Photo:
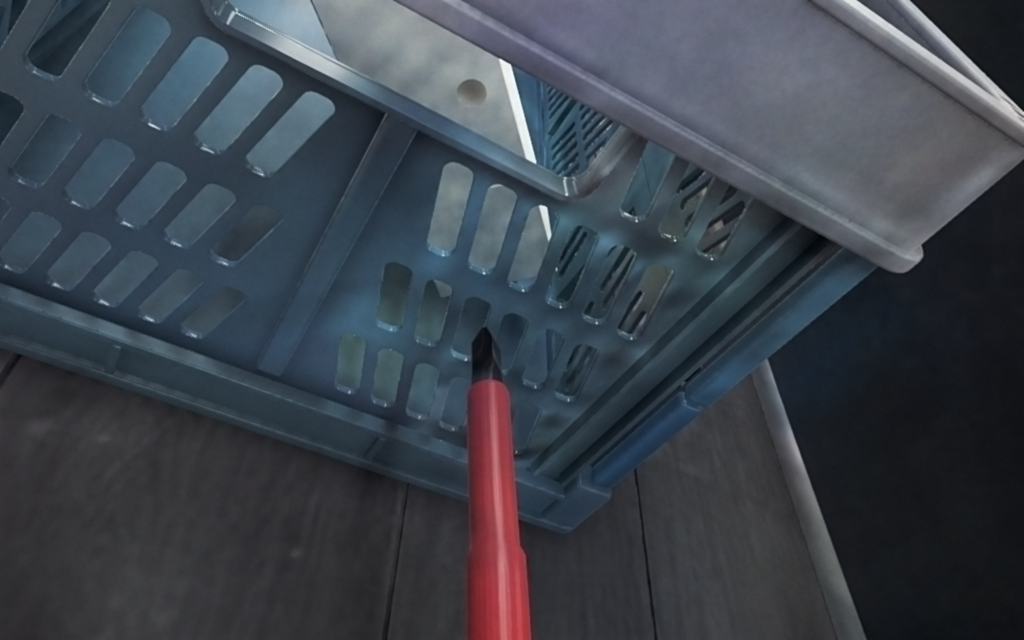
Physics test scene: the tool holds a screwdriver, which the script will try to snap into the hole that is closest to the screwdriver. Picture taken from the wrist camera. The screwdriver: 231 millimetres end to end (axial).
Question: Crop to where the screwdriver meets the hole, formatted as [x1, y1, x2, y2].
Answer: [160, 0, 730, 570]
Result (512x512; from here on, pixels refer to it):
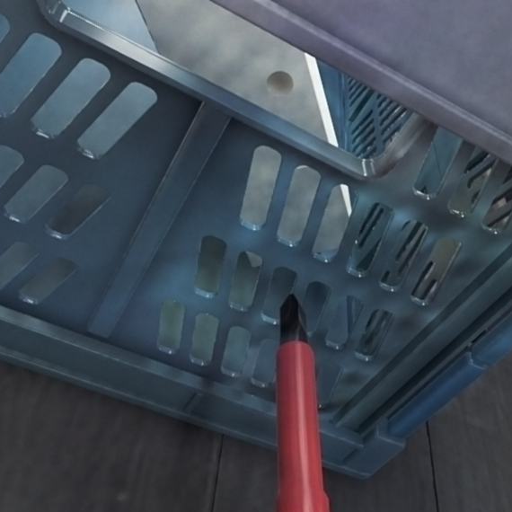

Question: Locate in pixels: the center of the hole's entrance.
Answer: (279, 84)

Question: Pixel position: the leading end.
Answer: (292, 295)

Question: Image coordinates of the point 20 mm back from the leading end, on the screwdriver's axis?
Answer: (295, 371)

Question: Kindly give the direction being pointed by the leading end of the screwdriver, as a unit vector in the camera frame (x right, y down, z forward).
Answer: [-0.06, -0.72, 0.69]

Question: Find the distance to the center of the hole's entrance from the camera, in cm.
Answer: 20.8 cm

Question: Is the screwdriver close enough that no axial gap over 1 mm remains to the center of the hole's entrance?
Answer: No

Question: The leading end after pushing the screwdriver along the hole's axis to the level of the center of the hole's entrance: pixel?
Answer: (279, 90)

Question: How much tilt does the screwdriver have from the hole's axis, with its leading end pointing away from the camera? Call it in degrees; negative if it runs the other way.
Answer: 0

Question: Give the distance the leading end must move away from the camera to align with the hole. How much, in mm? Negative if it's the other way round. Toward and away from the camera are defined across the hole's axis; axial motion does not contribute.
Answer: -2.2

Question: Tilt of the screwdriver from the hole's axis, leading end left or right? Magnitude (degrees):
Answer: 1 degree right

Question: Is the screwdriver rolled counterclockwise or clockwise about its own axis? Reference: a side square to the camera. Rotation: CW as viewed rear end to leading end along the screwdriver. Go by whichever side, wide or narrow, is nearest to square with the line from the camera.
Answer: Counterclockwise
